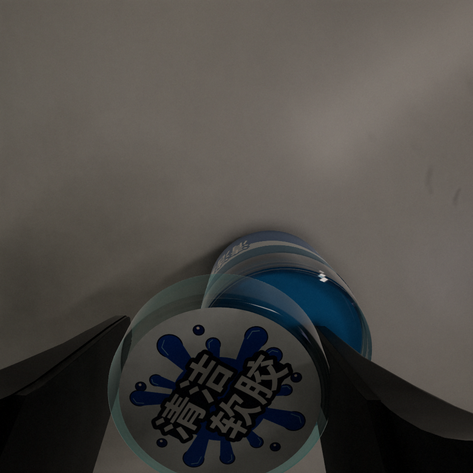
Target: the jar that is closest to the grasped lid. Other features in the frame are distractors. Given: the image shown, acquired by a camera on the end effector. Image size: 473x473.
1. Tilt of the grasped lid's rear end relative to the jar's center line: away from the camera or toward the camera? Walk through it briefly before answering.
If it were straight, the grasped lid would be seen about 29° from end-on
It's seen about 33° from end-on
Its rear end leans 33 - 29 = 4° away from the camera, so its leading end points toward the camera
=> Away
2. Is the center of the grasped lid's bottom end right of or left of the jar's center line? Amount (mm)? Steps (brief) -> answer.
Leading end at (222,368), jar at (283,354)
Gap along the axis ≈ 12.5 mm
Pushed straight on, it lands at (223,350)
Its miss has a component of 59.8 px left
Scale that way ≈ 2.81 px/mm
Offset = 59.8 / 2.81 = 21.3 mm
=> Left, 21.3 mm
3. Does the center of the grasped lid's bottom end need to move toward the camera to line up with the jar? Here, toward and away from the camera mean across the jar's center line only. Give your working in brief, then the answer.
Leading end at (222,368), jar at (283,354)
Gap along the axis ≈ 12.5 mm
Pushed straight on, it lands at (223,350)
Its miss has a component of 8.5 px toward the camera
Scale that way ≈ 2.61 px/mm
Offset = 8.5 / 2.61 = 3.3 mm
=> No
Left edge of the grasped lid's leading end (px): (122,374)
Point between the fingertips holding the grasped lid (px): (225,316)
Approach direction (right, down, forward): [0.01, -0.19, 0.98]
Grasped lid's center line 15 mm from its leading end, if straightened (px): (220,395)
